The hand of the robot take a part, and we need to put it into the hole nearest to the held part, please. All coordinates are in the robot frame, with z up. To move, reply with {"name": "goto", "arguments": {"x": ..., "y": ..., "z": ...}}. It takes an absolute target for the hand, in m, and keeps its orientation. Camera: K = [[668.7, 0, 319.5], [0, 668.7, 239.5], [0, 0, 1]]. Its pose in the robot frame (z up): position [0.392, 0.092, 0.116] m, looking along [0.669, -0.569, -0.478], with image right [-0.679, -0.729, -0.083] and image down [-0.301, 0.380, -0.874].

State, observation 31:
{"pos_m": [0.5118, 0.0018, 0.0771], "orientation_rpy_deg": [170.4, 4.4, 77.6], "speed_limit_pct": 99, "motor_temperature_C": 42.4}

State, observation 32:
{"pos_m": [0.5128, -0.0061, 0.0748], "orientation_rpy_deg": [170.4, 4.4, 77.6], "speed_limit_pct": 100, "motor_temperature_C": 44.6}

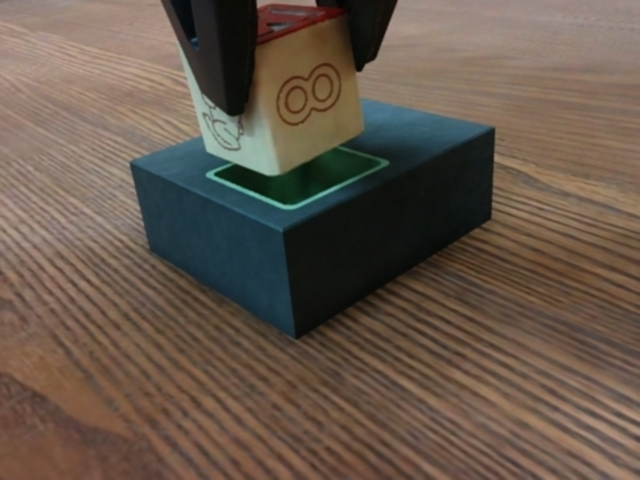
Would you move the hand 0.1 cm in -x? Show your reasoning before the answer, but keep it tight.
Now at [0.5128, -0.0061, 0.0748]
Move by [-0.0010, 0.0000, 0.0000]
x: 0.5128 - 0.0010 = 0.5118
y: -0.0061 + 0.0000 = -0.0061
z: 0.0748 + 0.0000 = 0.0748
So: {"name": "goto", "arguments": {"x": 0.5118, "y": -0.0061, "z": 0.0748}}
